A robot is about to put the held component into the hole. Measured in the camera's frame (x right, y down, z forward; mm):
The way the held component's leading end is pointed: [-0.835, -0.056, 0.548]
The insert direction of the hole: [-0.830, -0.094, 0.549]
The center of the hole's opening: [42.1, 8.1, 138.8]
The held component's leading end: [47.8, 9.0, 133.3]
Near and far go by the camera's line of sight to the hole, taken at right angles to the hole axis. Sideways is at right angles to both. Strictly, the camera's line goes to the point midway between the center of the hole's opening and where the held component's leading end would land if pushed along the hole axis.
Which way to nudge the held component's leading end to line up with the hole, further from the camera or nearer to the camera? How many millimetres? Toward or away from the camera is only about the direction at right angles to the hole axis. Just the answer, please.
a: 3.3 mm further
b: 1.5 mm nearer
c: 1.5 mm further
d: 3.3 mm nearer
c
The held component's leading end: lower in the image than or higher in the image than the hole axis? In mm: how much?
lower, 0.3 mm
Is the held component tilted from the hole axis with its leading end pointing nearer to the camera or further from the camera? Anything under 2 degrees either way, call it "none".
none
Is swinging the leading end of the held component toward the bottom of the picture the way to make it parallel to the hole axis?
no
